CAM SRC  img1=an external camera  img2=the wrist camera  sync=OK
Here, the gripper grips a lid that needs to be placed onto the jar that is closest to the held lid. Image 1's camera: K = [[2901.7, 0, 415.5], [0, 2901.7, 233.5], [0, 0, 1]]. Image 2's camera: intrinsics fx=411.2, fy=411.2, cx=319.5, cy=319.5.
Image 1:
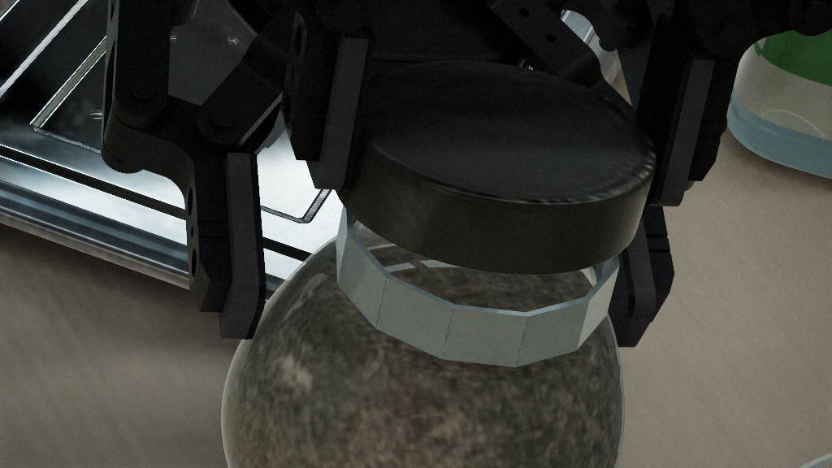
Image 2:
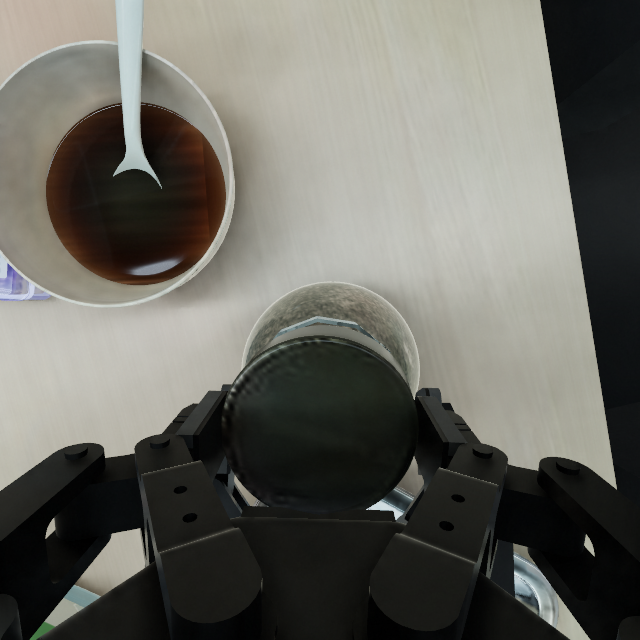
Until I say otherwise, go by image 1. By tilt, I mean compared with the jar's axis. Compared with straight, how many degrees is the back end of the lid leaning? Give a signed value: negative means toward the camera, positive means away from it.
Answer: +7°
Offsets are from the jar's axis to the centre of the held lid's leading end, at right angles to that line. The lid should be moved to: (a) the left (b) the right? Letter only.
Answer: b
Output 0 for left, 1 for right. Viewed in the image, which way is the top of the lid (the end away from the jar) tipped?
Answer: 0
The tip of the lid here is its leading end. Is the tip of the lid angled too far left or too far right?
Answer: Too far right
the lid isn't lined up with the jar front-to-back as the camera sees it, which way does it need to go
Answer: forward, toward the camera
